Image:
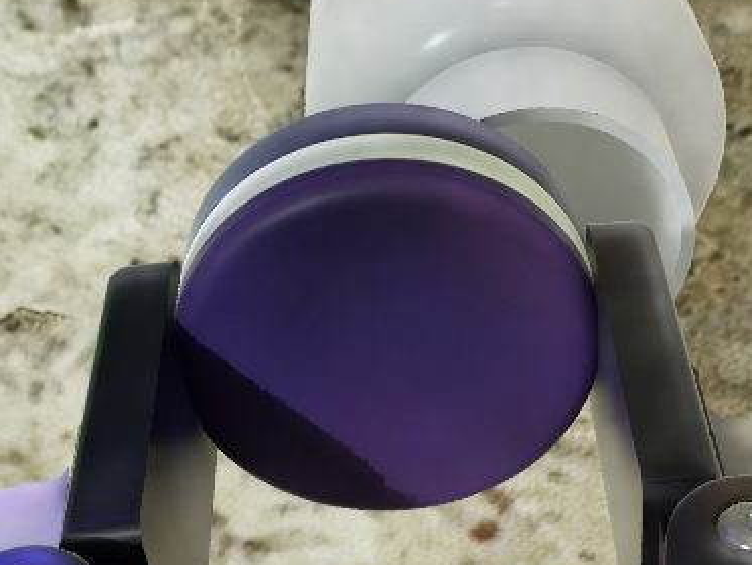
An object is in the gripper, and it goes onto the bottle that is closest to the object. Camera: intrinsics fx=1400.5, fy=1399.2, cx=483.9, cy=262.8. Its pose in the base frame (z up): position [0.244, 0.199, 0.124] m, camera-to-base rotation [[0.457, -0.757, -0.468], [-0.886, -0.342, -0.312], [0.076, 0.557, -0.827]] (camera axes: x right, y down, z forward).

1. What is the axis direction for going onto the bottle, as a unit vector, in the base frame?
[0.00, 0.00, -1.00]

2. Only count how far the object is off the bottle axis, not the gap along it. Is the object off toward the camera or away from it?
toward

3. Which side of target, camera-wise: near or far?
Near.

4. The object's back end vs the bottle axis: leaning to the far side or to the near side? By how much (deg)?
far side, 1°

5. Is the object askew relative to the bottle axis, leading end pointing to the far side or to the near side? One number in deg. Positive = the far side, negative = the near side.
-1

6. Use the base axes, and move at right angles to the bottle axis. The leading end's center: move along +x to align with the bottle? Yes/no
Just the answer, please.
yes

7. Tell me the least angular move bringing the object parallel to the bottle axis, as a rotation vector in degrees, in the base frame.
[0, 1, 0]

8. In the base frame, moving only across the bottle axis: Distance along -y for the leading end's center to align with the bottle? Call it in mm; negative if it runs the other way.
15.2
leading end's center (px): (387, 275)
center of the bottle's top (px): (536, 249)
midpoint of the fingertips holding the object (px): (389, 313)
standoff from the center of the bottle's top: 7.0 mm
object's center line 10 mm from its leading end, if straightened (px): (389, 335)
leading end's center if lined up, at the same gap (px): (544, 287)
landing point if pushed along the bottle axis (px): (386, 238)
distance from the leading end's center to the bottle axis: 16.1 mm
